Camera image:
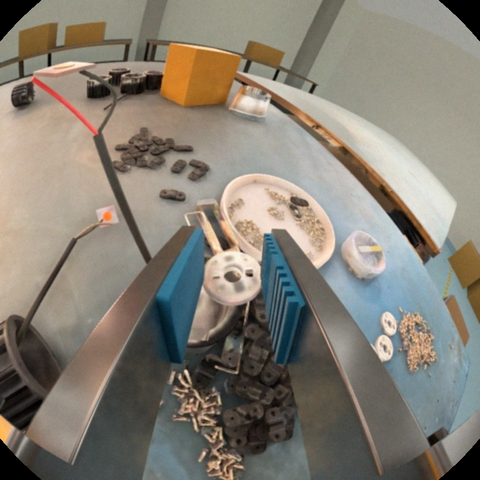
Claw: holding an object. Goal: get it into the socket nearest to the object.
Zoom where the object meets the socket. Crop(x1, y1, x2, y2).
crop(130, 160, 380, 410)
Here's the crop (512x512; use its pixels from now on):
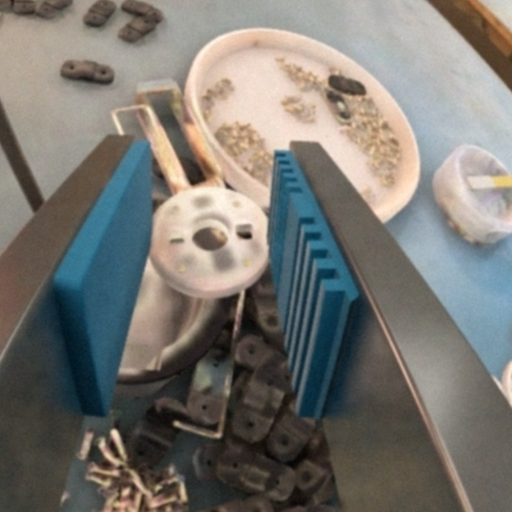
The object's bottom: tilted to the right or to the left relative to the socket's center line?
Right
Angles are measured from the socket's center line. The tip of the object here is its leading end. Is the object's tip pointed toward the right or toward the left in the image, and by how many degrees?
Toward the right, 16°
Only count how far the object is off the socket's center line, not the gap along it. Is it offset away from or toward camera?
Away
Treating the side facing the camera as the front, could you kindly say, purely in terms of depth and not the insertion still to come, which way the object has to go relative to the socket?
Toward the front
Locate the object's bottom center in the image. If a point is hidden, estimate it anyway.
(209, 242)
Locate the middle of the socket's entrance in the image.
(127, 275)
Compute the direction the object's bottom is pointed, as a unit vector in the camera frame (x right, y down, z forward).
[-0.04, 0.68, 0.74]
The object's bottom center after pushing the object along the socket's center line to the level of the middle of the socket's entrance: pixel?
(190, 273)
